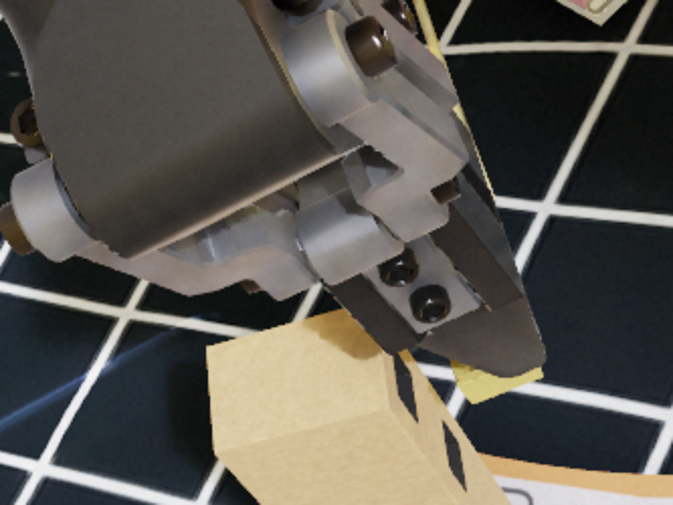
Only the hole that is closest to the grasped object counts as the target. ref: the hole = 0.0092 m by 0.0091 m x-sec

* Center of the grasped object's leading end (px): (457, 373)
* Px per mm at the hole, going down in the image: 6.4
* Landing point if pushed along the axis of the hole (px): (405, 387)

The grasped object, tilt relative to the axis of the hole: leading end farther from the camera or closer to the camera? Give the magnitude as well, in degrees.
Farther, 2°

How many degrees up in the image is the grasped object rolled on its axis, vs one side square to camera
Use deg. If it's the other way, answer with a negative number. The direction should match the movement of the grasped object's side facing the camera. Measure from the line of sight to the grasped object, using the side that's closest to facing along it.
35
